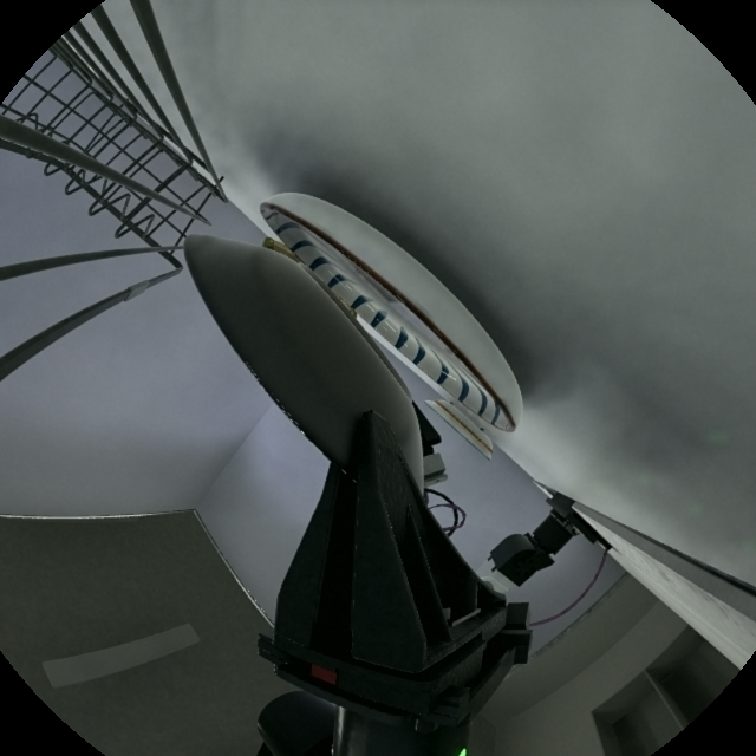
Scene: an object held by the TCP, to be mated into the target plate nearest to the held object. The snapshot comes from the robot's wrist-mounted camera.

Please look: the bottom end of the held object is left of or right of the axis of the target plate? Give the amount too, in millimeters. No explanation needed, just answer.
8.5 mm left
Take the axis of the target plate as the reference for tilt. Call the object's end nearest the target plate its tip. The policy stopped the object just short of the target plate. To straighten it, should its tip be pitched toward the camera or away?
Its tip should be pitched toward the camera.
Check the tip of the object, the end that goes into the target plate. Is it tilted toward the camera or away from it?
Away from it
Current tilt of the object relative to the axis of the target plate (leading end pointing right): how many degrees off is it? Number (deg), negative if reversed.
+9
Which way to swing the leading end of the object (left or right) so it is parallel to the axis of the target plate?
Left
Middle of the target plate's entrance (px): (382, 323)
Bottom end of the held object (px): (355, 332)
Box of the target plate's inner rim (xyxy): [263, 210, 506, 429]
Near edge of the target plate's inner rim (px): (406, 307)
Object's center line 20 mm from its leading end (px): (329, 353)
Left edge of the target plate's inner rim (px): (270, 227)
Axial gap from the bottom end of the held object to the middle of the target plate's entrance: 15.2 mm
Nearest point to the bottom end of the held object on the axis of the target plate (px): (366, 341)
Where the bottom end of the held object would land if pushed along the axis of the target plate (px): (372, 312)
